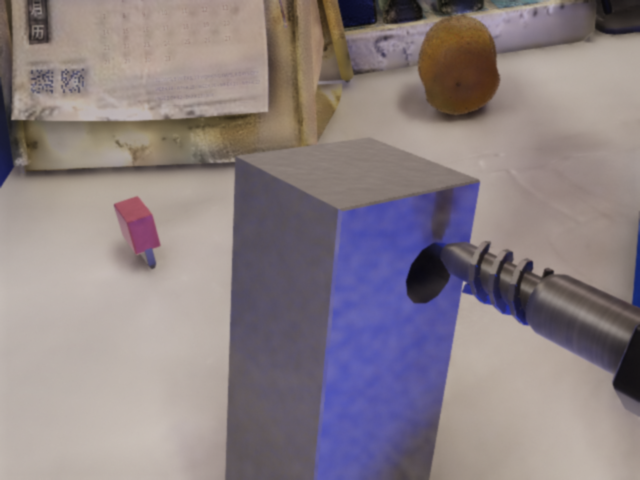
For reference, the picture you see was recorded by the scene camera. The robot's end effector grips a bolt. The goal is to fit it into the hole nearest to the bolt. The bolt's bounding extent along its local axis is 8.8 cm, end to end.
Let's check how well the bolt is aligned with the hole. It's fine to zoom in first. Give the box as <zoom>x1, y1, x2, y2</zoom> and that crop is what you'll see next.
<zoom>360, 130, 620, 390</zoom>
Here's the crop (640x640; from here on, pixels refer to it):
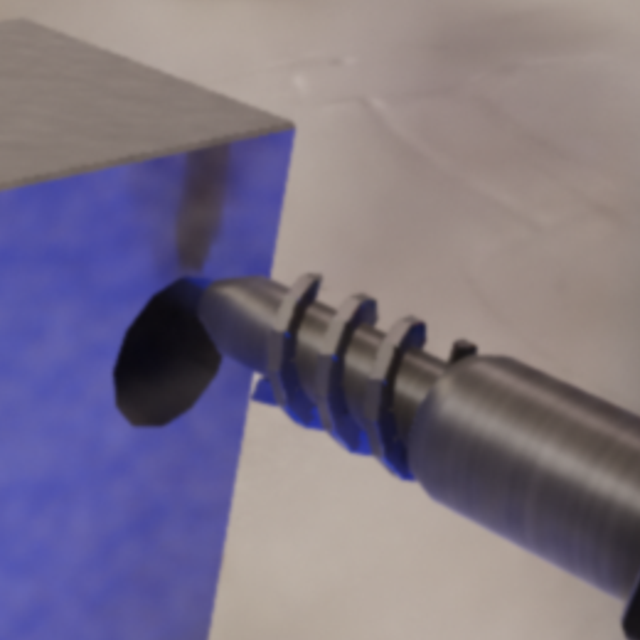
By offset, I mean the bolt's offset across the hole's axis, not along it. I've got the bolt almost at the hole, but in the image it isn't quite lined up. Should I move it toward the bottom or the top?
bottom
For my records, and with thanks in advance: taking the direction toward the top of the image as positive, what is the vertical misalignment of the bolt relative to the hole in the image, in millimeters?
+5.9 mm
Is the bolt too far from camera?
No
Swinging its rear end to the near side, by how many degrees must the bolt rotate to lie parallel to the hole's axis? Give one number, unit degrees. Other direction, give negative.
2
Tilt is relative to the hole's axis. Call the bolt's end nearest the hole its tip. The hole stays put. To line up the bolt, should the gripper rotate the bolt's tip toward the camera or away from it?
Rotate the tip 2° away from the camera.
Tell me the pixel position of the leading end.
[211, 300]
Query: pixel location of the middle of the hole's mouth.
[173, 353]
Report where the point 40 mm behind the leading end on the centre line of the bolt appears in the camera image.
[612, 498]
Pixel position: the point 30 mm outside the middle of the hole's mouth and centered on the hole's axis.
[439, 496]
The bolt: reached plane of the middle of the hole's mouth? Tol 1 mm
no
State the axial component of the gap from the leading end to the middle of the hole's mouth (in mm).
3.1 mm
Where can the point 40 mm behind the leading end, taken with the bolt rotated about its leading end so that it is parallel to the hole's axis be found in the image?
[605, 496]
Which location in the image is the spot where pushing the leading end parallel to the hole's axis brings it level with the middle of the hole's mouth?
[186, 287]
